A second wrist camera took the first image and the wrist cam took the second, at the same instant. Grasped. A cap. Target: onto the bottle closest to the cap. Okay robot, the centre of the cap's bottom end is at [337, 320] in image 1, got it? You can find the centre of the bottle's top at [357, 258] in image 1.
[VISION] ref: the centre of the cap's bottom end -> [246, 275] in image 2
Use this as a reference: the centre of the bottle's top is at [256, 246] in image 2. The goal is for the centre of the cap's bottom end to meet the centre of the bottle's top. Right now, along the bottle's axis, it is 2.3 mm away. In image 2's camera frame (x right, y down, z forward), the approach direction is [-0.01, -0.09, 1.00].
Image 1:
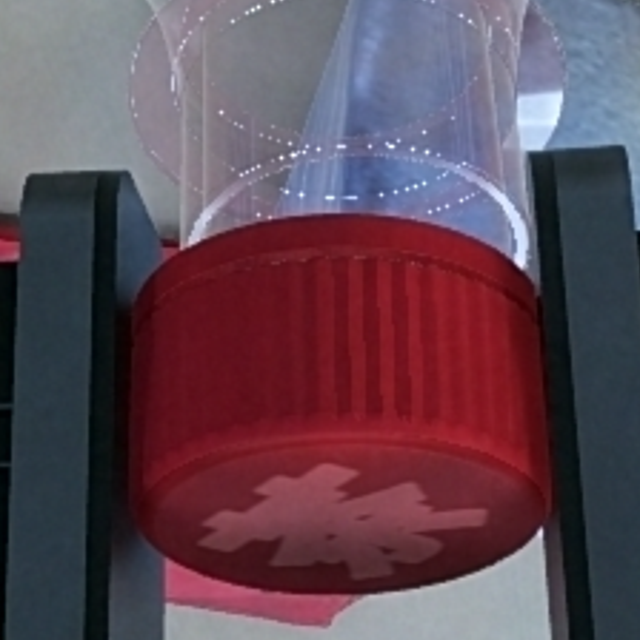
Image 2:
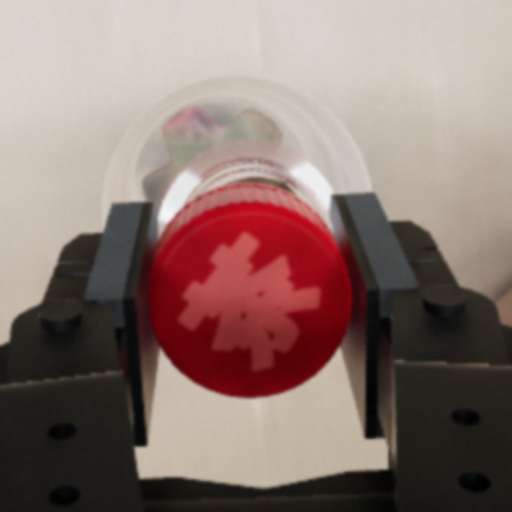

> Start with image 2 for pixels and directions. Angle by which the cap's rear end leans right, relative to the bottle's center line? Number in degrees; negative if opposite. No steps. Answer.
-1

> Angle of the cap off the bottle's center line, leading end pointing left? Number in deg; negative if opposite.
-1

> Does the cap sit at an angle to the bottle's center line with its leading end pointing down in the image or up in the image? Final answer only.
up

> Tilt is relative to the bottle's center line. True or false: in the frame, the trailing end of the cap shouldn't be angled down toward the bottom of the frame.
True

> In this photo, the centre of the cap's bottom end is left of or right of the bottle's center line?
left

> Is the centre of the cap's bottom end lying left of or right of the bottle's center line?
left

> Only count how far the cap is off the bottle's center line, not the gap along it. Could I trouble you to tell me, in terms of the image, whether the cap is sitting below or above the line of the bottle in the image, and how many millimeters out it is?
Below, 4.3 mm
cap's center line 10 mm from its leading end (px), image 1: [339, 445]
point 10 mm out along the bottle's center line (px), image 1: [363, 375]
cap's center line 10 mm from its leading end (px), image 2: [248, 293]
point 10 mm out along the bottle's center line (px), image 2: [260, 254]
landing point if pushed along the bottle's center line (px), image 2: [245, 273]
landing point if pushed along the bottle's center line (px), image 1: [336, 294]

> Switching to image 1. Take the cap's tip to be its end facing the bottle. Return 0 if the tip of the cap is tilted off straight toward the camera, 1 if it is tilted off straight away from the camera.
0

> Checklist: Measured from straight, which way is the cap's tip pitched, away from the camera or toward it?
The tip is pitched 6° toward the camera.
